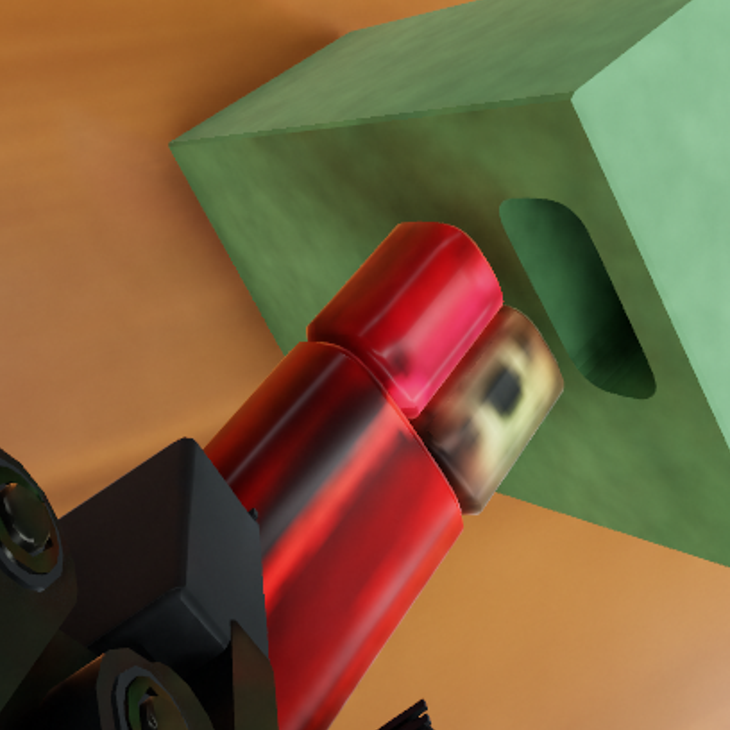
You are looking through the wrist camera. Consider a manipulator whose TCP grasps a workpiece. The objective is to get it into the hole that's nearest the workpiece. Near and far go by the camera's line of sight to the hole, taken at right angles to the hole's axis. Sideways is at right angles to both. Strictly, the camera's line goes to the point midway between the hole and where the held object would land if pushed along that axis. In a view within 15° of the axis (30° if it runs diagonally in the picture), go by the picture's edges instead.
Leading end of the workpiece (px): (490, 298)
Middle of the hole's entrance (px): (577, 299)
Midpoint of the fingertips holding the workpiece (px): (243, 649)
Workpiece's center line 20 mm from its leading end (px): (359, 467)
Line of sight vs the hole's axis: 57°
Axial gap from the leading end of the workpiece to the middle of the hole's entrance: 5.4 mm
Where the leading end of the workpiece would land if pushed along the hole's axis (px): (527, 265)
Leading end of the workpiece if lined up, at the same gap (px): (540, 334)

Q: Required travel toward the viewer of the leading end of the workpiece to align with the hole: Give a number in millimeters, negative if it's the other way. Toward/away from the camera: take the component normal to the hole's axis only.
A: 2.5

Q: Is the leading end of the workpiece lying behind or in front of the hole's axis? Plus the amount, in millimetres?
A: Behind, 2.5 mm

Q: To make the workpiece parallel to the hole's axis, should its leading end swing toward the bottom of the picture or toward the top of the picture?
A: Down
